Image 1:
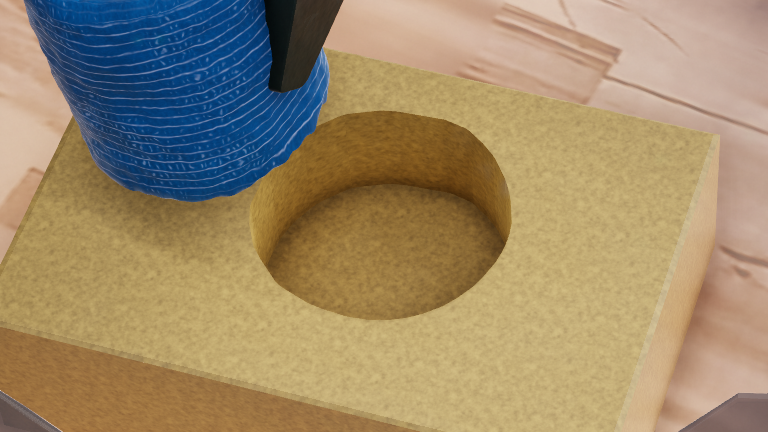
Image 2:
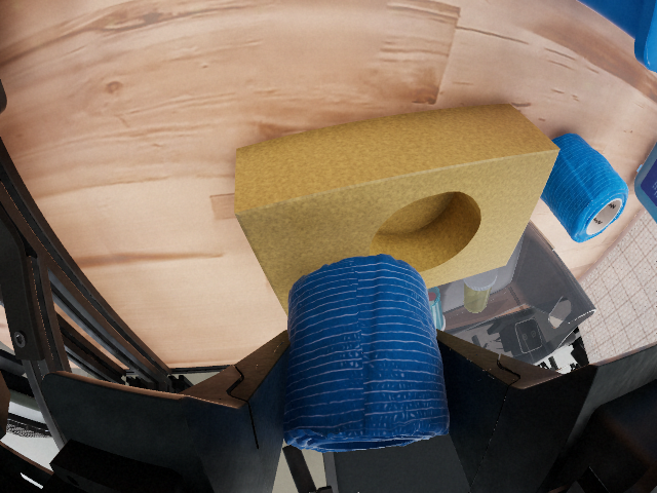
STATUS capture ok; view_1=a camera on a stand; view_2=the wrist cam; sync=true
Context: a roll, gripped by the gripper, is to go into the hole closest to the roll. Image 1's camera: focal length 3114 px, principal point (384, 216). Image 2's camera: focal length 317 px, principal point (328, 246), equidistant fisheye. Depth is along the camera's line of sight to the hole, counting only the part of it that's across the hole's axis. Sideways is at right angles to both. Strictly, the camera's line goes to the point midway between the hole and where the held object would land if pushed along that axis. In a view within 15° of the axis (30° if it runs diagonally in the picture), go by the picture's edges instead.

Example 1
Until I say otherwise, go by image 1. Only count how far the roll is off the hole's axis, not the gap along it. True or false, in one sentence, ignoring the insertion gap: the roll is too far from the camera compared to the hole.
True, it is too far from the camera.

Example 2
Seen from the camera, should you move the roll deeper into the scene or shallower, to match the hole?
Shallower

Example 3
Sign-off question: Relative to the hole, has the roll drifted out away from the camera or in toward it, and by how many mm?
Out away from the camera, 16.4 mm

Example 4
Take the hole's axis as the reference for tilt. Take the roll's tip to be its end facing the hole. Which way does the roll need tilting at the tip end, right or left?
Left

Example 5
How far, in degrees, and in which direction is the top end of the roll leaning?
8° to the left

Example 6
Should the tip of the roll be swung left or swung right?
It should be swung left.

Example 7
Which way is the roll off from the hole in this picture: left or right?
left

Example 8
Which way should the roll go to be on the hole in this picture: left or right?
right

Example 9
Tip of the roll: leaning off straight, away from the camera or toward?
Toward
